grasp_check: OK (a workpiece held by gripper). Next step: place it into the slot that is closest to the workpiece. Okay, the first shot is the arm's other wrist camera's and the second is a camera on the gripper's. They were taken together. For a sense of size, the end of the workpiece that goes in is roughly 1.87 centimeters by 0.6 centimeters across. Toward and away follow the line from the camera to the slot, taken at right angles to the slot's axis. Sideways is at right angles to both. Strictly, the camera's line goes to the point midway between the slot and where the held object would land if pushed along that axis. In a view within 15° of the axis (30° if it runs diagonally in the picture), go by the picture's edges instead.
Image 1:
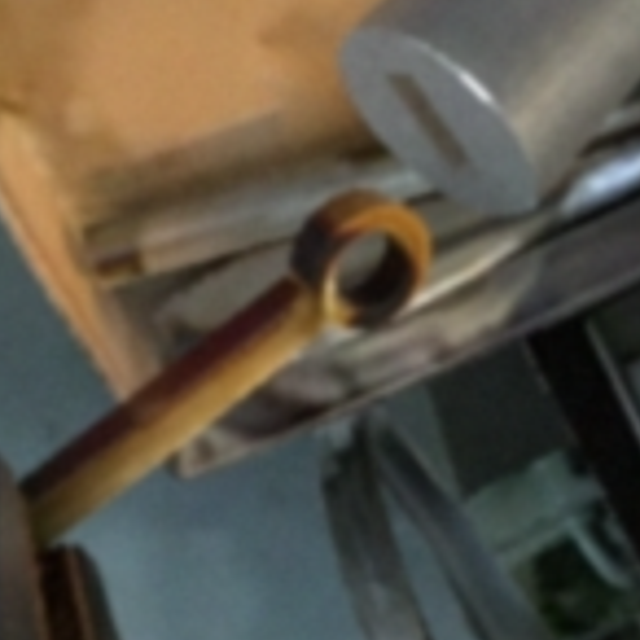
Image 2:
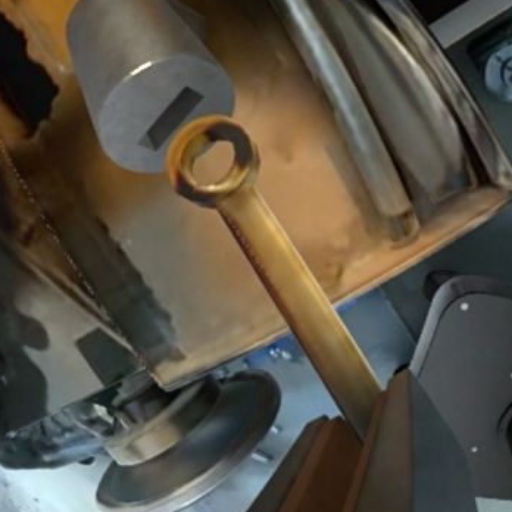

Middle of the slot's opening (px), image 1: [433, 126]
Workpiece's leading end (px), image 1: [412, 217]
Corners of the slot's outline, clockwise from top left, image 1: [383, 73], [411, 74], [483, 178], [455, 174]
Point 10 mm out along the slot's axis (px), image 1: [388, 174]
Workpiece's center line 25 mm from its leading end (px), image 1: [272, 331]
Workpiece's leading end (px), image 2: [191, 130]
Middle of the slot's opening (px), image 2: [170, 120]
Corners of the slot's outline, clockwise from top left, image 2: [186, 85], [204, 96], [155, 151], [136, 143]
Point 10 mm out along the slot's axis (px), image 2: [184, 145]
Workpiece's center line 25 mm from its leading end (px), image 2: [250, 221]
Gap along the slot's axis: 13 mm
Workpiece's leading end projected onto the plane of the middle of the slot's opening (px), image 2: [172, 98]
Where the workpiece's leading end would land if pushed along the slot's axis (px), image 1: [469, 155]

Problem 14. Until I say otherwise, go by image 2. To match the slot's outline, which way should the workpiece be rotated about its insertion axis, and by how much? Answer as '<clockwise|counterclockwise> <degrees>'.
counterclockwise 14

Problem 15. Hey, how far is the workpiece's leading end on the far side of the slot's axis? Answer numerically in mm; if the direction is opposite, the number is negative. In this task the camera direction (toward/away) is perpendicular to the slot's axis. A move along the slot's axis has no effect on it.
-6

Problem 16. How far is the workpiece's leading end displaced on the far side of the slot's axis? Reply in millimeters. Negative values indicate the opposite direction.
-6

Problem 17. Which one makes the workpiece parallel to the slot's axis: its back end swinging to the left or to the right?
Left

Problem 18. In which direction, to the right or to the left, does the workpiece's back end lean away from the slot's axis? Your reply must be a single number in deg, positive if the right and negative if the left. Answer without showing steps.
+2

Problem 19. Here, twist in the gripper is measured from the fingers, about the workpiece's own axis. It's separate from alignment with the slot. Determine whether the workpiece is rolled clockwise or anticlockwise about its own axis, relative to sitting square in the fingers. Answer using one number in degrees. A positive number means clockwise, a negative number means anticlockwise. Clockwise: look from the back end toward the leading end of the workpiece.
+13

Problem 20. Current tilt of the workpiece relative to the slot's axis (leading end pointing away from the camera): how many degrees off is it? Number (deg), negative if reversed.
-11
